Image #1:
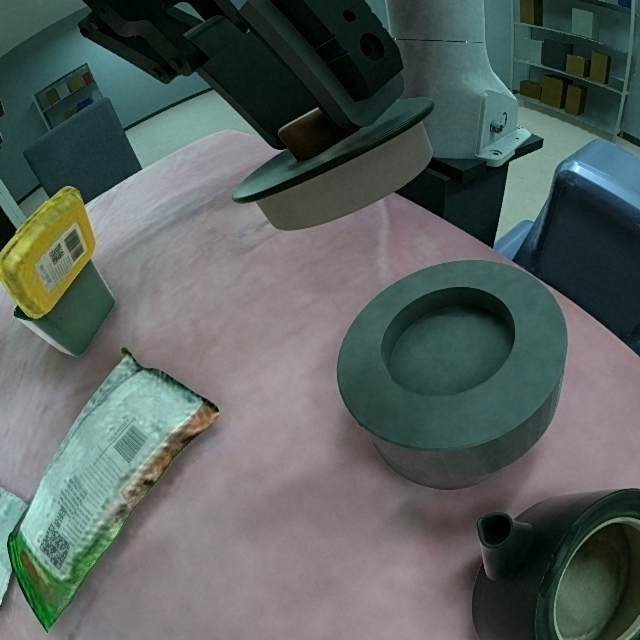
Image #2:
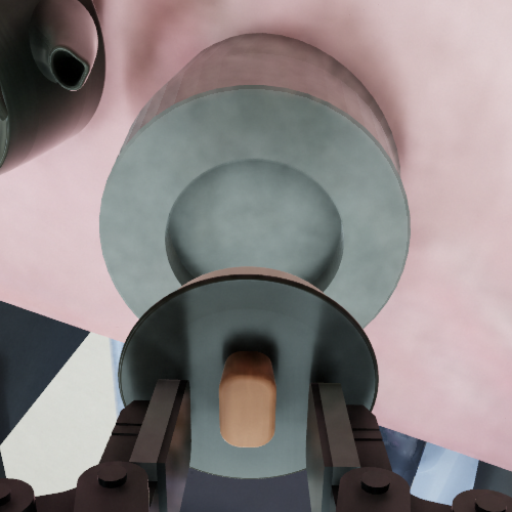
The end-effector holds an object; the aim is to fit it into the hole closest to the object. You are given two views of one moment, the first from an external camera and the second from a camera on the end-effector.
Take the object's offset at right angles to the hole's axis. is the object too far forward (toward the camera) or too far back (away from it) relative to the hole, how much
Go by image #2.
too far forward, 12.5 mm
